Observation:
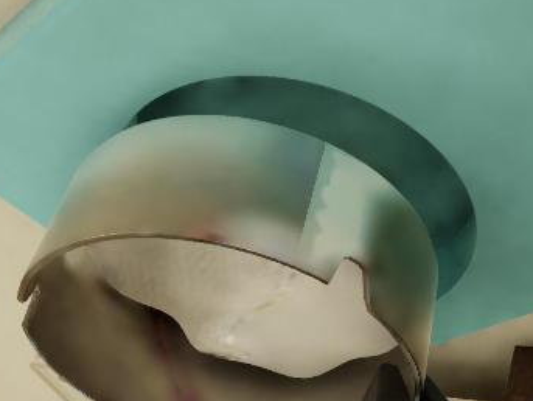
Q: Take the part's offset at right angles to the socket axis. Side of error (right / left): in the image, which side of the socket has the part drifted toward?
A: Left
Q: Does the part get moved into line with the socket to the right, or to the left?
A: right
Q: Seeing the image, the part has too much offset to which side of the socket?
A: The left
